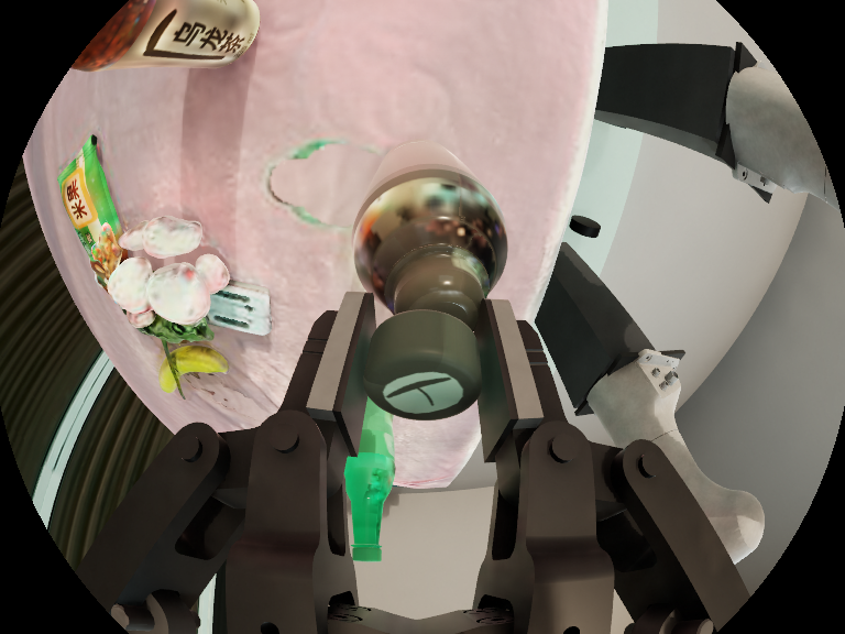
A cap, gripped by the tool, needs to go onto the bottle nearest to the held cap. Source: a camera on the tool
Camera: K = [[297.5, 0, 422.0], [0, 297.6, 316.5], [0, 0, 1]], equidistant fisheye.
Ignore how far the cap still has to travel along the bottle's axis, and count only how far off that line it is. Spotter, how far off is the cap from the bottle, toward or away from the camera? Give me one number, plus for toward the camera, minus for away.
-5 mm
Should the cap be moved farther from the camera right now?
No
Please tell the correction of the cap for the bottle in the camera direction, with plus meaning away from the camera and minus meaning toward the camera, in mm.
-5 mm
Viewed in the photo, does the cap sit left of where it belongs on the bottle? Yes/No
Yes
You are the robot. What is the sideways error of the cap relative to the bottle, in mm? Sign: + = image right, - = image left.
-6 mm
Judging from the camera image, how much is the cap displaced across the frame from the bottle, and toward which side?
6 mm toward the left
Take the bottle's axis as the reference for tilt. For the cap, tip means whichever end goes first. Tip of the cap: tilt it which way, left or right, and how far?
5.1° to the left
